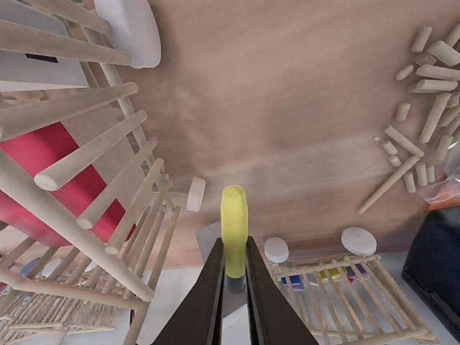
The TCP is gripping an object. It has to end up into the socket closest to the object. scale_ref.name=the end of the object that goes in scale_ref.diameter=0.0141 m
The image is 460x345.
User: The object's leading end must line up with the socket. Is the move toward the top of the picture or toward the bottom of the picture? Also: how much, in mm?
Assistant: Up, 6 mm

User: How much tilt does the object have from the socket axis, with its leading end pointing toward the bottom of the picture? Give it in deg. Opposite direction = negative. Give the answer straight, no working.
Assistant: 10

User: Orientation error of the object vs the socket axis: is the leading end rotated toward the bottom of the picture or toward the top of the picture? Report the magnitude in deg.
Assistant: Down, 10 deg

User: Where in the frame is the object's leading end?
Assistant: (235, 282)

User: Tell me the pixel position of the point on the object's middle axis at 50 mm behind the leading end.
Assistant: (233, 238)

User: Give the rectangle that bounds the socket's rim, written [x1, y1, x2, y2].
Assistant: [225, 268, 245, 293]

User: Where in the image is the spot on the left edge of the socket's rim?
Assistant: (225, 280)

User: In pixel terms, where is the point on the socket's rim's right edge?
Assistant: (245, 280)

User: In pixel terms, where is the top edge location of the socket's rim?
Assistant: (235, 268)

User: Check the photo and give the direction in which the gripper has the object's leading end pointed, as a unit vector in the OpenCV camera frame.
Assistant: [0.04, 0.88, 0.47]

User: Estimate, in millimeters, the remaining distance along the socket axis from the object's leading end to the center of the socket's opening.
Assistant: Hard to tell from this far: about 3 to 20 mm. A closer look would settle it.

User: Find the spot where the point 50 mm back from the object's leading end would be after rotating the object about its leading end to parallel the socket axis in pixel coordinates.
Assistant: (231, 252)

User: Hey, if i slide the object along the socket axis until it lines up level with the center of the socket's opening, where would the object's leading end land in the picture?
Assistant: (236, 289)
